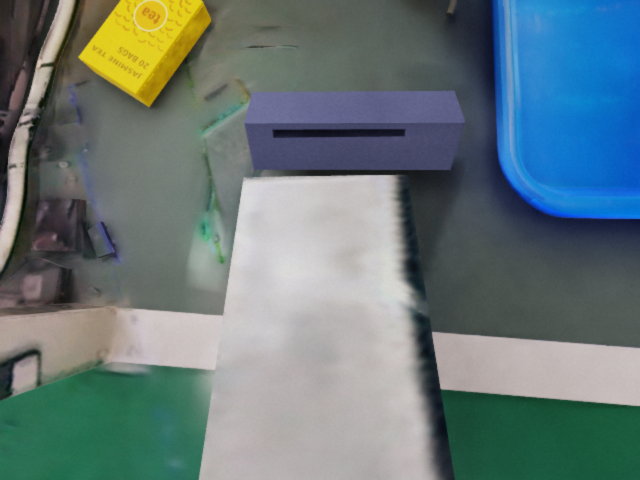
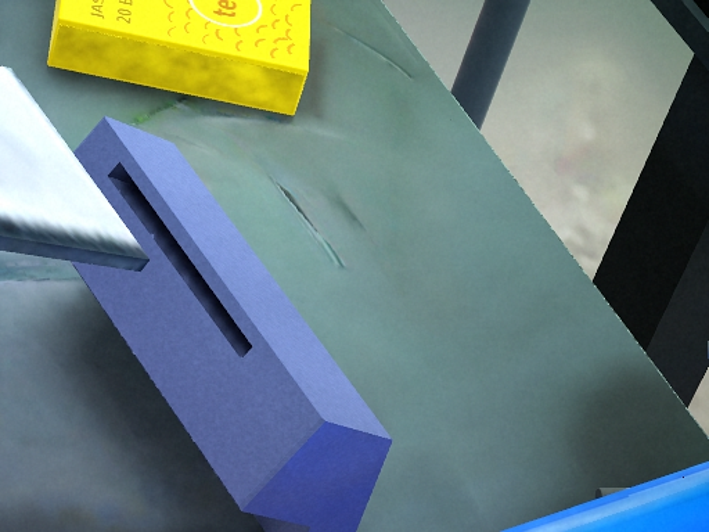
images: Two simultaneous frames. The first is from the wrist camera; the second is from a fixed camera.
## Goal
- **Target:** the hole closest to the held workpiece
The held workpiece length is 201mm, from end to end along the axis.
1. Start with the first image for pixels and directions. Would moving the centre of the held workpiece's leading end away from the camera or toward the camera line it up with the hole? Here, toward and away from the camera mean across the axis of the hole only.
away

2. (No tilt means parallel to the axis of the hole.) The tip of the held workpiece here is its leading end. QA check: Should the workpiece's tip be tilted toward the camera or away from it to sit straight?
The tip should be tilted 7° away from the camera.

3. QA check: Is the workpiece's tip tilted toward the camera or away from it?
The tip is tilted 7° toward the camera.

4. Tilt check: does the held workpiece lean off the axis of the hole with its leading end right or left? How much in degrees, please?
left, 1 degree
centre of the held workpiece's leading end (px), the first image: (325, 179)
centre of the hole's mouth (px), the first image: (338, 133)
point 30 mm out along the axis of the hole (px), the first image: (338, 166)
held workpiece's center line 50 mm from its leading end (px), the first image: (325, 270)
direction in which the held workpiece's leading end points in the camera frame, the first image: [0.01, -0.84, 0.54]
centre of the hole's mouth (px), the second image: (178, 258)
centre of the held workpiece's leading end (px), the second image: (74, 168)
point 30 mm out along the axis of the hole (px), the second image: (112, 236)
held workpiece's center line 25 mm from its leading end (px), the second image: (8, 155)
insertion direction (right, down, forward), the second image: [0.55, 0.21, 0.81]
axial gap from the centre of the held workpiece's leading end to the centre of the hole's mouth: 55 mm
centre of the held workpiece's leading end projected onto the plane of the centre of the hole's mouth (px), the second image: (194, 212)
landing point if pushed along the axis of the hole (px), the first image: (327, 115)

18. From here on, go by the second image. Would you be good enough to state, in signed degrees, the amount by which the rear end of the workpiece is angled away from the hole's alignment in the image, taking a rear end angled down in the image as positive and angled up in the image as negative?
+7°
